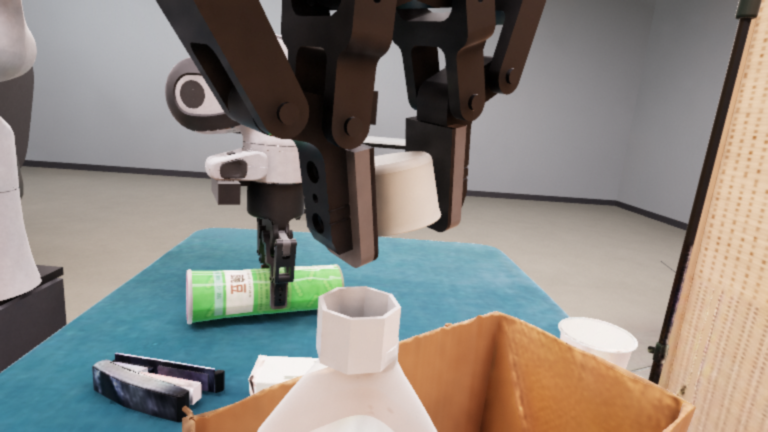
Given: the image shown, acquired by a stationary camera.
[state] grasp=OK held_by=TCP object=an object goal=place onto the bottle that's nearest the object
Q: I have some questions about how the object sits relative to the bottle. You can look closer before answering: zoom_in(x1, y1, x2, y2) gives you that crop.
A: zoom_in(260, 110, 510, 360)
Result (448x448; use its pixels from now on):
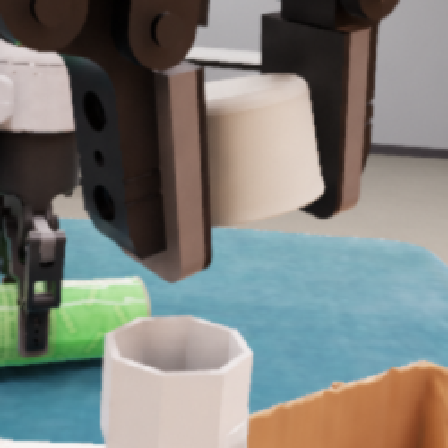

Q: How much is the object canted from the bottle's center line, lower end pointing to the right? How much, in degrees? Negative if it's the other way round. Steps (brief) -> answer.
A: Lower end at (239, 200)
20 mm back along its center line: (222, 96)
If it were straight, that would be at (249, 94)
The difference has a component of 26.8 px to the left
At about 5.46 px/mm, that's 26.8 / 5.46 = 4.9 mm
Its top leans asin(4.9 / 20) = 14° that way, so its lower end points to the right
Answer: 14

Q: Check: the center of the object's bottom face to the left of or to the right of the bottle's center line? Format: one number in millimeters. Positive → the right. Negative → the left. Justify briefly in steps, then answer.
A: Lower end at (239, 200), bottle at (177, 342)
Gap along the axis ≈ 23.1 mm
Pushed straight on, it lands at (228, 314)
Its miss has a component of 48.3 px to the right
Scale that way ≈ 5.38 px/mm
Offset = 48.3 / 5.38 = 9.0 mm
Answer: 9.0

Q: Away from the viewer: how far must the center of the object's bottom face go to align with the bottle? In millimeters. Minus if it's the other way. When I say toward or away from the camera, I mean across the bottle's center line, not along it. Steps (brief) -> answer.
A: Lower end at (239, 200), bottle at (177, 342)
Gap along the axis ≈ 23.1 mm
Pushed straight on, it lands at (228, 314)
Its miss has a component of 31.9 px away from the viewer
Scale that way ≈ 2.08 px/mm
Offset = 31.9 / 2.08 = 15.3 mm
Answer: -15.3

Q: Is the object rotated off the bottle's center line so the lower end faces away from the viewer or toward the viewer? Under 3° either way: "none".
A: none
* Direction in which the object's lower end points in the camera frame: [0.16, 0.96, 0.24]
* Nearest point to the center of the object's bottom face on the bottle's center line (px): (187, 216)
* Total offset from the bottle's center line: 17.7 mm
